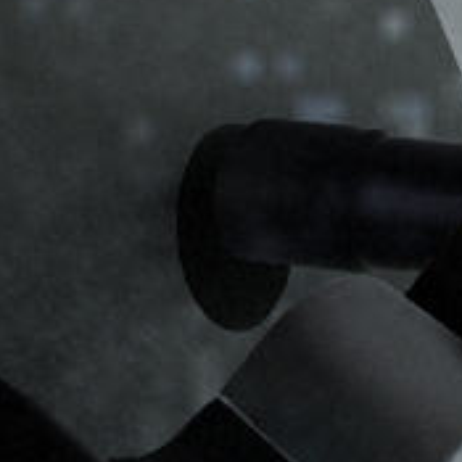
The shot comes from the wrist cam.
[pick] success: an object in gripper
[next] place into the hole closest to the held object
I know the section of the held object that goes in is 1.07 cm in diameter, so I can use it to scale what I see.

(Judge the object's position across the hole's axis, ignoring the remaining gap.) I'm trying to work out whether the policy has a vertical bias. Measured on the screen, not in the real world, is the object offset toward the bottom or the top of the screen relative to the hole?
Top

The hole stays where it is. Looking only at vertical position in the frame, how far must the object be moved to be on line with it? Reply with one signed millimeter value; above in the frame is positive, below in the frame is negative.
-2.6 mm

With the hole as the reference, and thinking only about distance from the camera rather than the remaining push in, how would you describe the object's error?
Closer to the camera than the target

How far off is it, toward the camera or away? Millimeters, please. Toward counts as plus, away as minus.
+1.6 mm

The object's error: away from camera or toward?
Toward the camera.

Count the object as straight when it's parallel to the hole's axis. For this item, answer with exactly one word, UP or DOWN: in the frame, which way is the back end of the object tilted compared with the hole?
DOWN

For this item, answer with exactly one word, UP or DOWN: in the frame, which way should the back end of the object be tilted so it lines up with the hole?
UP
